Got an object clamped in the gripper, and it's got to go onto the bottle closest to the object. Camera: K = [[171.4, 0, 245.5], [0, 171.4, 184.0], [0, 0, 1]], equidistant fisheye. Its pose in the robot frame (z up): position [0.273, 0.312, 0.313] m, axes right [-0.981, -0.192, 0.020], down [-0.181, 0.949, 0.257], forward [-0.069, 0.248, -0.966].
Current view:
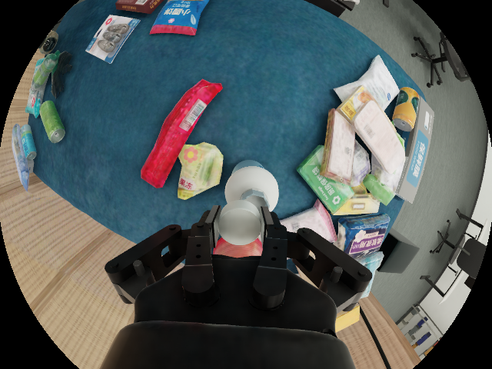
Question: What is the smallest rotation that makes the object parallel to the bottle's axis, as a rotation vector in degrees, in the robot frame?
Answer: [1, 0, 0]

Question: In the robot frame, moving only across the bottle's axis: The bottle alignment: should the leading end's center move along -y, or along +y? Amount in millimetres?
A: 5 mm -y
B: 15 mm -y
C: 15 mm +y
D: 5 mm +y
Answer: A

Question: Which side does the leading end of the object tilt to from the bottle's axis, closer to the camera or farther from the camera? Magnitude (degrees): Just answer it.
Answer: closer, 1°

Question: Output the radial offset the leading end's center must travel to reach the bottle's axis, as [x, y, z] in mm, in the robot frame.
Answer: [-13.6, -4.9, 0.0]

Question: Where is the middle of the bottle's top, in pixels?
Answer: (254, 208)

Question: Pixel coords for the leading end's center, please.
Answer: (240, 218)

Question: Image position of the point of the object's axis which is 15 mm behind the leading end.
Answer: (239, 227)

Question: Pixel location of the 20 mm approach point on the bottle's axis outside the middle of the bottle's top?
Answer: (256, 216)

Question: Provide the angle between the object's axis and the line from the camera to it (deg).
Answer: 28°

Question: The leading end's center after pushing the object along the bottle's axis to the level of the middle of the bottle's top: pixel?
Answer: (240, 210)

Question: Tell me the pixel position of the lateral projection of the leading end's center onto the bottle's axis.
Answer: (256, 216)
